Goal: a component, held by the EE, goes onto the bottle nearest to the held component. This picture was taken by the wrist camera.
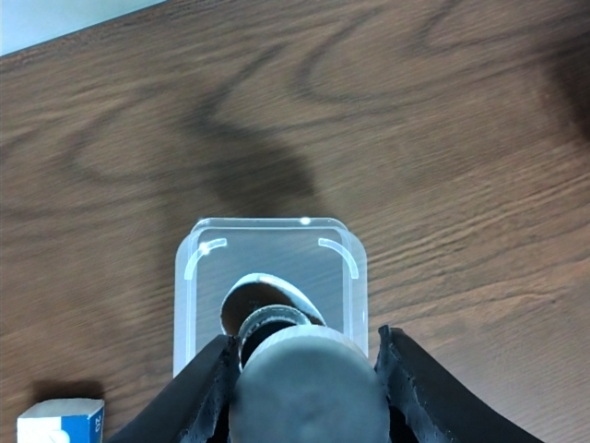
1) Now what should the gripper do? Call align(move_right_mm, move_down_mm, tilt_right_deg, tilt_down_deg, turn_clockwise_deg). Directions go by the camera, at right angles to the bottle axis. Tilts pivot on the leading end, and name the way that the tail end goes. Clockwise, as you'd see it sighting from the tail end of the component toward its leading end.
align(-5.4, 4.8, 5, 4, 0)
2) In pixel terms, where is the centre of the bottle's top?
(278, 359)
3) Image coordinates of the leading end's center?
(308, 395)
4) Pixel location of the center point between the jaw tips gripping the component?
(306, 352)
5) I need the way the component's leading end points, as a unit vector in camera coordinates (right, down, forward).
[0.03, 0.11, 0.99]
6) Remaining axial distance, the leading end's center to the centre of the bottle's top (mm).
46.2 mm
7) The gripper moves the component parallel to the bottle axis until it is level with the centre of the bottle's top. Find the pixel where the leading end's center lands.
(294, 344)
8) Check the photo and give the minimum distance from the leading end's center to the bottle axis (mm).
7.2 mm
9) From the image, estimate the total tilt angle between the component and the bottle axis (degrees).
6.4 degrees
